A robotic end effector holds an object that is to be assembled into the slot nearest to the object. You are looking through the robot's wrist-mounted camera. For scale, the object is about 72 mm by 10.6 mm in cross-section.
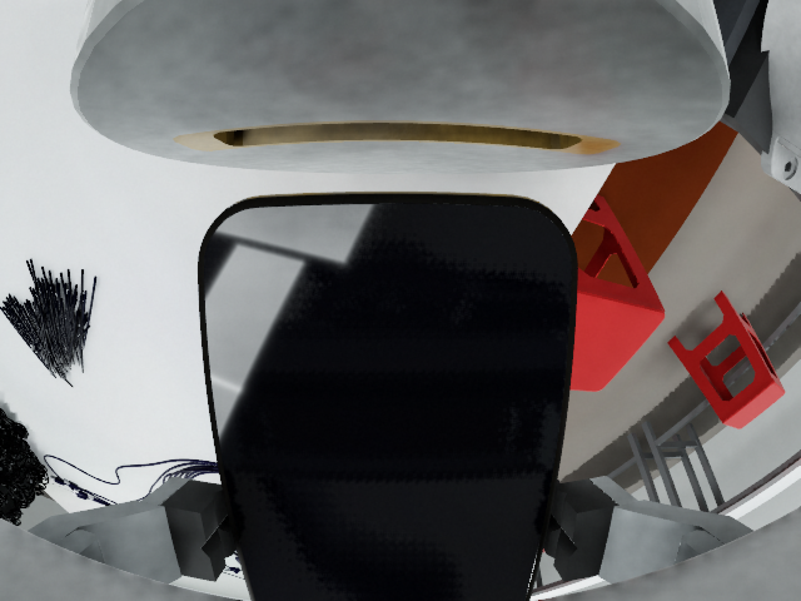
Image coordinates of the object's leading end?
(386, 193)
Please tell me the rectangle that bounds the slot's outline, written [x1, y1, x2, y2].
[206, 133, 589, 150]
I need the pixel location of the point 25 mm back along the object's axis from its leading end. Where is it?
(386, 329)
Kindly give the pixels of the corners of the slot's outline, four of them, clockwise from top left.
(206, 133), (589, 138), (561, 150), (231, 147)
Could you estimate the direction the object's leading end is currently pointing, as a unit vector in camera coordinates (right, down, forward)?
[0.00, -0.99, -0.11]
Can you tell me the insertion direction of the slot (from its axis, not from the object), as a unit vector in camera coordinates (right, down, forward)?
[0.00, -0.99, -0.17]
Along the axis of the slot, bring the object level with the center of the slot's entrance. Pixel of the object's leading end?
(387, 124)
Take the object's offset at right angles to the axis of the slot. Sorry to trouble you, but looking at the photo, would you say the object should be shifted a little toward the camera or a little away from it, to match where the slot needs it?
away
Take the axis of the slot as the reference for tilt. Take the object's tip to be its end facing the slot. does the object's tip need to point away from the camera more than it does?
no
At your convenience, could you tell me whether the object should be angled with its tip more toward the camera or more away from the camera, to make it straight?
Toward
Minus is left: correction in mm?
2.4 mm
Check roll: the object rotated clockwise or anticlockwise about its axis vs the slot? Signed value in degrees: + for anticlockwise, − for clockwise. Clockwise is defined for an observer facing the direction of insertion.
1
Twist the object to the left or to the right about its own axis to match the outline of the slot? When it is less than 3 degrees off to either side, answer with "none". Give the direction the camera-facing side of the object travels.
none
